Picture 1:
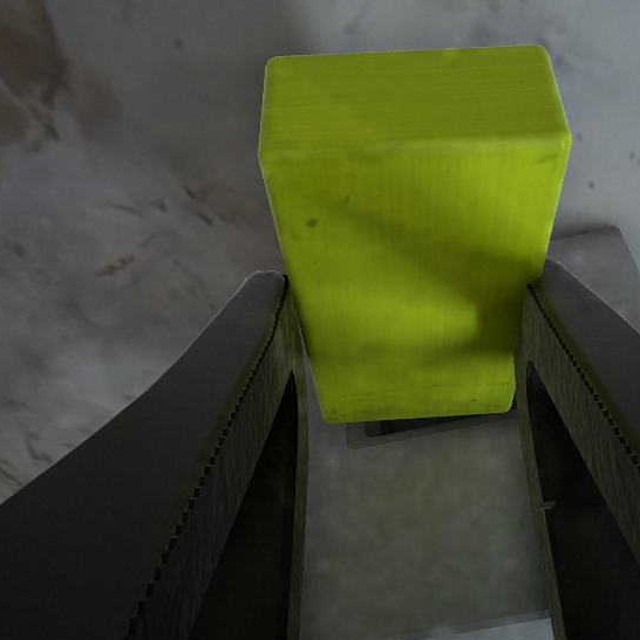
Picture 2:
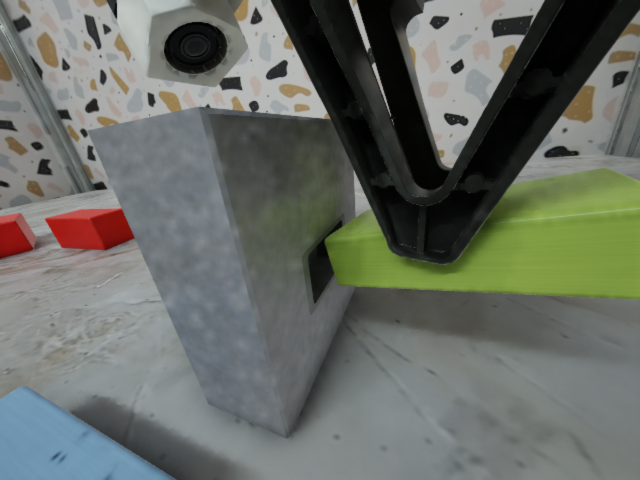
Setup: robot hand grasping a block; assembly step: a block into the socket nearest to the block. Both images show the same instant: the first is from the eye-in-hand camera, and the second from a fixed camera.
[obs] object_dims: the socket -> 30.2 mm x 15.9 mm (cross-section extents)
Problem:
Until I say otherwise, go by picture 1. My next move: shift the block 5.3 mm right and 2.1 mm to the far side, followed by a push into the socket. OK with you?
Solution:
No. Tilt the block's tail end 9 degrees left and 16 degrees to the far side, pivoting on its leading end. Then make that move, and slide it straight in.
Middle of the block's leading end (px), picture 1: x=414, y=377
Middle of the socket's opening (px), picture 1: x=450, y=383
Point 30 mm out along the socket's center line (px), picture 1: x=409, y=249
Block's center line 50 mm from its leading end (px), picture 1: x=412, y=153
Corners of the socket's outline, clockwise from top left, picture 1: x=363, y=366, x=529, y=332, x=548, y=402, x=364, y=439
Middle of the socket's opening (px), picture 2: x=329, y=256
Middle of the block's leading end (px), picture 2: x=352, y=243
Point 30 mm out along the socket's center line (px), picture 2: x=430, y=266
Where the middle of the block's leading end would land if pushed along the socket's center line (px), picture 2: x=334, y=242
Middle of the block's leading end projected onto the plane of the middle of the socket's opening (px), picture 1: x=423, y=402
